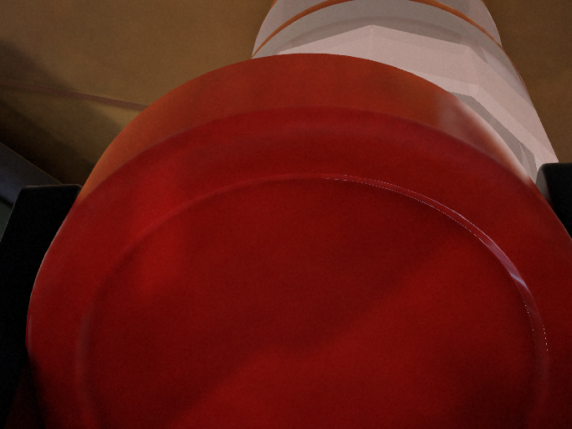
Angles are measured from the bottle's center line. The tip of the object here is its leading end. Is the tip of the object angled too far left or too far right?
Too far left
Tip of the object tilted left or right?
Left
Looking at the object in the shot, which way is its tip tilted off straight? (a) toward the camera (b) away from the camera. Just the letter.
b
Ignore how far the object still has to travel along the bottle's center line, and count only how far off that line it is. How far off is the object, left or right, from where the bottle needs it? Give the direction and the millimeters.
7.5 mm left
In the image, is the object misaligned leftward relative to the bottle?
Yes
